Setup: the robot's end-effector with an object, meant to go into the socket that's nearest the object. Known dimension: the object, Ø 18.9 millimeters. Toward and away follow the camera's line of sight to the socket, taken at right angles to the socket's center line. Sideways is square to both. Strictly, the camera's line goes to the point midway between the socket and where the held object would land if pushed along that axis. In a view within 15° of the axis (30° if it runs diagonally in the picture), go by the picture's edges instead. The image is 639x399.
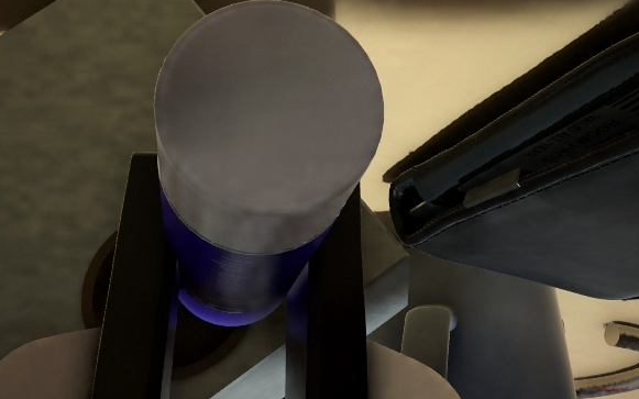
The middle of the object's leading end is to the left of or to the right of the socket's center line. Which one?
Right
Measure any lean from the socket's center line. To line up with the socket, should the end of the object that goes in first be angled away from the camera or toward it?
toward
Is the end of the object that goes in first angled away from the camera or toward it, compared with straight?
away
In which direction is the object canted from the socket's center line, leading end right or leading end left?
Left
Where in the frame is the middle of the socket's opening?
(168, 291)
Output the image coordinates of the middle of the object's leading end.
(231, 263)
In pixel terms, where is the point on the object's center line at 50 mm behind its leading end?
(255, 164)
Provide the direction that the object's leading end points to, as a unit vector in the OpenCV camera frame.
[-0.09, 0.29, 0.95]
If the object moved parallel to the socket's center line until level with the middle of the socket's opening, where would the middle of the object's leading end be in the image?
(237, 276)
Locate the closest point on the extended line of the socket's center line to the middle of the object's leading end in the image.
(160, 278)
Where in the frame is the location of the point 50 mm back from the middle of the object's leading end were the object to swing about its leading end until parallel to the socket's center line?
(154, 97)
